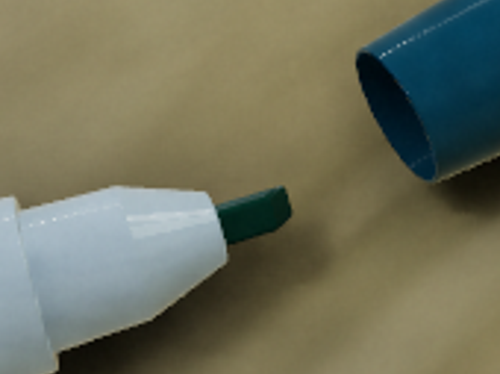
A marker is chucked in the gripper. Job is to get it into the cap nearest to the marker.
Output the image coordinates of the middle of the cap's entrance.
(394,115)
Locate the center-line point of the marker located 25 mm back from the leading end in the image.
(31,280)
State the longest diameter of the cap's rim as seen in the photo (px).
145 px
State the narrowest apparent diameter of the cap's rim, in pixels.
38 px
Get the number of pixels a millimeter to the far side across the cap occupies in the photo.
2.9
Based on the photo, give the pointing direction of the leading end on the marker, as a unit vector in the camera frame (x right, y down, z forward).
[0.96, -0.26, 0.10]
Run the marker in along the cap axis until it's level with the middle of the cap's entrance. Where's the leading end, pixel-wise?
(402,144)
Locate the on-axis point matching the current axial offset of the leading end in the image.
(282,174)
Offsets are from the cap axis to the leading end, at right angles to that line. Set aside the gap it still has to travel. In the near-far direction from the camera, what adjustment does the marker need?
Move it nearer the camera.
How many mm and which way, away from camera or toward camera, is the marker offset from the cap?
2.4 mm away from the camera.
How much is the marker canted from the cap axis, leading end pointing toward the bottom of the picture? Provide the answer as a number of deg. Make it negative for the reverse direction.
10
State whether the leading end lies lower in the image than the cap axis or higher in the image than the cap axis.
Lower
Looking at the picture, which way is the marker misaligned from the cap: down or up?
Down
